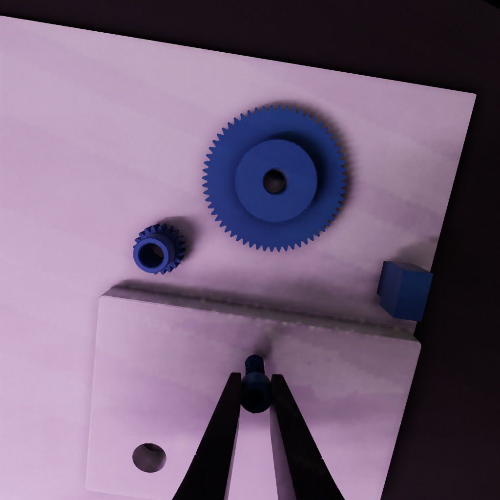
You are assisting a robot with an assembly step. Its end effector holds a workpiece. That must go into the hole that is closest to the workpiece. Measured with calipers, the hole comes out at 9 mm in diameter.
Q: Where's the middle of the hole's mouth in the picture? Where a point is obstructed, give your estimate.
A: [254, 364]
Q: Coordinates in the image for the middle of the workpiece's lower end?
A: [254, 362]
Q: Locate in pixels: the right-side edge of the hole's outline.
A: [264, 364]
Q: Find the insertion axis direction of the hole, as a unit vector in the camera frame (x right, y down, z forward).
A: [0.01, -0.20, 0.98]
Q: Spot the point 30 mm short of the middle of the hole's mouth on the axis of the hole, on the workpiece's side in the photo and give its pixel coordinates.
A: [255, 404]
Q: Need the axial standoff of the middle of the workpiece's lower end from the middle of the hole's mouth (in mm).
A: 4.0 mm
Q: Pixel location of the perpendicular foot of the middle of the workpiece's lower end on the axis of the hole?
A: [254, 368]
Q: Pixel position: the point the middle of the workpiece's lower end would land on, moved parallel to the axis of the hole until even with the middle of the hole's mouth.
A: [254, 358]
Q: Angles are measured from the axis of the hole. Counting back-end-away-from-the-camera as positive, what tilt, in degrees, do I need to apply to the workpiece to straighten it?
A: 3 degrees
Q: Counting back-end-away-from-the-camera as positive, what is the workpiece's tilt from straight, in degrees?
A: -3 degrees
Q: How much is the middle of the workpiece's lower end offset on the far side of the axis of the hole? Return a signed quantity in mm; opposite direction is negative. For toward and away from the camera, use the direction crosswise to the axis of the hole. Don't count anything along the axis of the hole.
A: -3.0
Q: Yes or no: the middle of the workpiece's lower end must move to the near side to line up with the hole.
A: No
